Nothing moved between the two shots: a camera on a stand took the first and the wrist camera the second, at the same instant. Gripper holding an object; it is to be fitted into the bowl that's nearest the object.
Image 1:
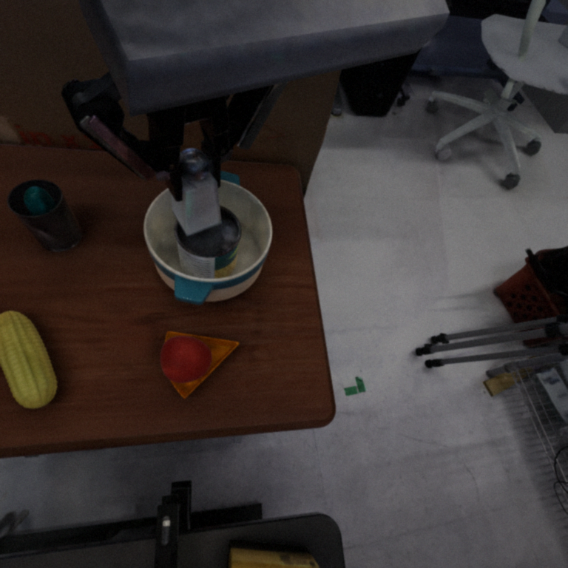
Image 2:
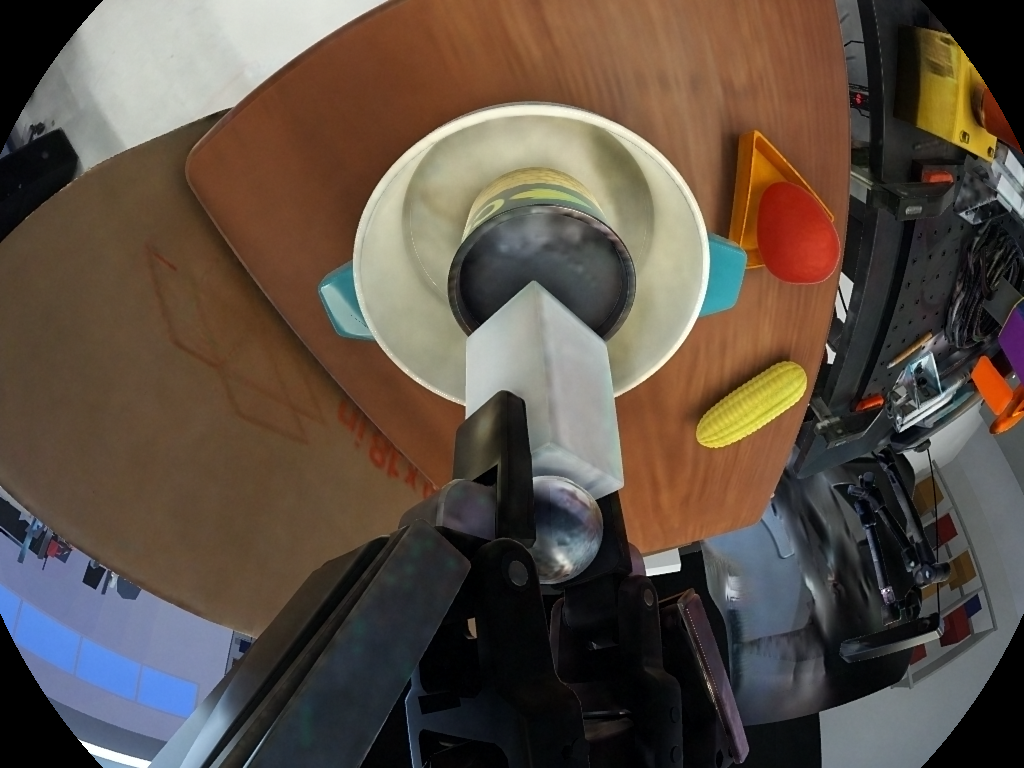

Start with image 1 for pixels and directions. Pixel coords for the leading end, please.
(197, 217)
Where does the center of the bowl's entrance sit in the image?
(210, 225)
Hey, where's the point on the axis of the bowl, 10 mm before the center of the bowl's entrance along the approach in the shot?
(210, 219)
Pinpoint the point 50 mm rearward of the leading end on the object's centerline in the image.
(194, 180)
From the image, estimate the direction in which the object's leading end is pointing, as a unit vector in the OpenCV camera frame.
[-0.17, 0.45, 0.87]
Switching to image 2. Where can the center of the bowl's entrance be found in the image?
(533, 297)
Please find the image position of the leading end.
(537, 339)
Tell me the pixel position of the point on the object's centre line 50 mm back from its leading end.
(544, 465)
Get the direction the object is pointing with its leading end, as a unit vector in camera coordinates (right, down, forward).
[0.01, -0.72, 0.69]
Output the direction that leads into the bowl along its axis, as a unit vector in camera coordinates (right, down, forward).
[0.01, -0.71, 0.70]
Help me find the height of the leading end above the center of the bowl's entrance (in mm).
6.9 mm
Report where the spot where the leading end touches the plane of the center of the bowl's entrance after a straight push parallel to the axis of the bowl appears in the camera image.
(536, 327)
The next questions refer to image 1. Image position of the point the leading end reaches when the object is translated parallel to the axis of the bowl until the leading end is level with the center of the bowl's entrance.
(197, 222)
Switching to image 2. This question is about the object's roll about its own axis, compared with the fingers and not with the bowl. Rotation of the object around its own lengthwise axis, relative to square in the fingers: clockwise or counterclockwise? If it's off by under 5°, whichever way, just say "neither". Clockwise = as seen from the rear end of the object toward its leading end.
neither
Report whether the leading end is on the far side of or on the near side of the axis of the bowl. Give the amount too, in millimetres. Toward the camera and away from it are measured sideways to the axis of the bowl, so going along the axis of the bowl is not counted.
Far side, 13.0 mm
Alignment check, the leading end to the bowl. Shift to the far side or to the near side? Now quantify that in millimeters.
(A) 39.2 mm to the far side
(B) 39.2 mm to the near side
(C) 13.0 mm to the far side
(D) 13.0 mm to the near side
D
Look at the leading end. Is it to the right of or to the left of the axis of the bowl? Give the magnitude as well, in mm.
Right, 0.1 mm
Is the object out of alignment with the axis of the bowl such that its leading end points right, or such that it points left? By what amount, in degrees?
0°
